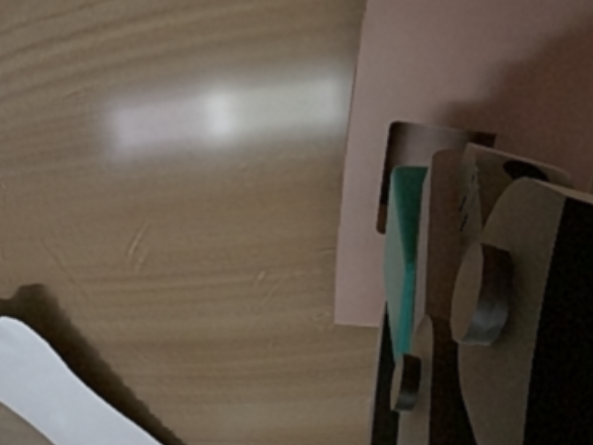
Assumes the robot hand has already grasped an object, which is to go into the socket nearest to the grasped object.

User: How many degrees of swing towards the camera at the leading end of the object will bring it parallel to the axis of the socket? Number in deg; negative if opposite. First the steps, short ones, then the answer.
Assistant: If it were straight, the object would be seen about 30° from end-on
It's seen about 42° from end-on
Its rear end leans 42 - 30 = 12° further from the camera, so its leading end points nearer to the camera
So: -12

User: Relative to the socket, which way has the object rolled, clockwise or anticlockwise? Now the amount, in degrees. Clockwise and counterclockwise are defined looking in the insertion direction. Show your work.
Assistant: Across its leading end, its midline runs from (385, 220) to (518, 220)
Matched to the socket, that would run from (386, 217) to (517, 223)
So it's rolled about 3° anticlockwise
So: anticlockwise, 3 degrees

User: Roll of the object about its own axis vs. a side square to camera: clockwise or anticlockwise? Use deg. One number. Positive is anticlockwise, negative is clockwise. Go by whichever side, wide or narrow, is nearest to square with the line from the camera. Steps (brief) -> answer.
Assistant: Across its leading end, its midline runs from (385, 220) to (518, 220)
Square to the camera, that would run from (388, 239) to (520, 201)
So it's rolled about 21° clockwise
So: -21

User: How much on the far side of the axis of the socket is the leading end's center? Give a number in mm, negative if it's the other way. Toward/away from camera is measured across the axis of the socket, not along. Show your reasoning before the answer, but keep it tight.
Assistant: Leading end at (454, 220), socket at (444, 186)
Gap along the axis ≈ 16.1 mm
Pushed straight in, it lands at (444, 186)
Its miss has a component of 0.6 px further from the camera
Scale that way ≈ 4.01 px/mm
Offset = 0.6 / 4.01 = 0.1 mm
So: +0.1

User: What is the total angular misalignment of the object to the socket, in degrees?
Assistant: 12 degrees
